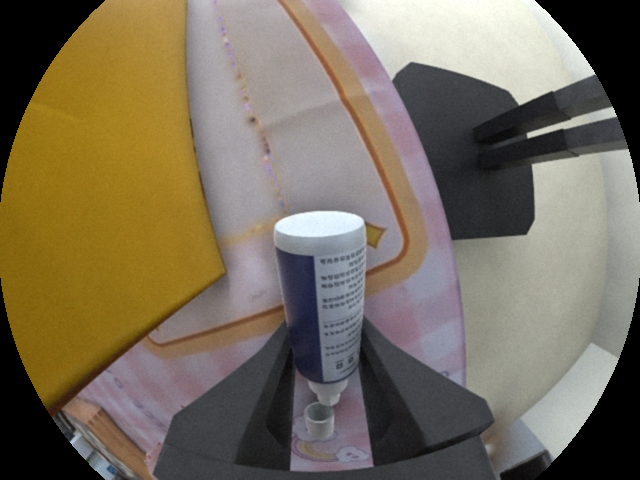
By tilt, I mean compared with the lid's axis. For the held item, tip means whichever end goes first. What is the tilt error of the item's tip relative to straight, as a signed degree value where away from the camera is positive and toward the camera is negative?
+14°

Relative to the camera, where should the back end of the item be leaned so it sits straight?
Away from the camera

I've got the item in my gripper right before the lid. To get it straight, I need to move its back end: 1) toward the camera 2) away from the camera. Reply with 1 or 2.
2

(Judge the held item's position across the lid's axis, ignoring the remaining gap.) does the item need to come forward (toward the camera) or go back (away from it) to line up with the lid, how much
forward, 8.7 mm

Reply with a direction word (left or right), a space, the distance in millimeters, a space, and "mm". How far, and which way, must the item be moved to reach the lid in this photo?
left 6.5 mm

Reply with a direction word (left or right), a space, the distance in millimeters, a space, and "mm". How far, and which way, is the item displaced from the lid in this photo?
right 6.5 mm
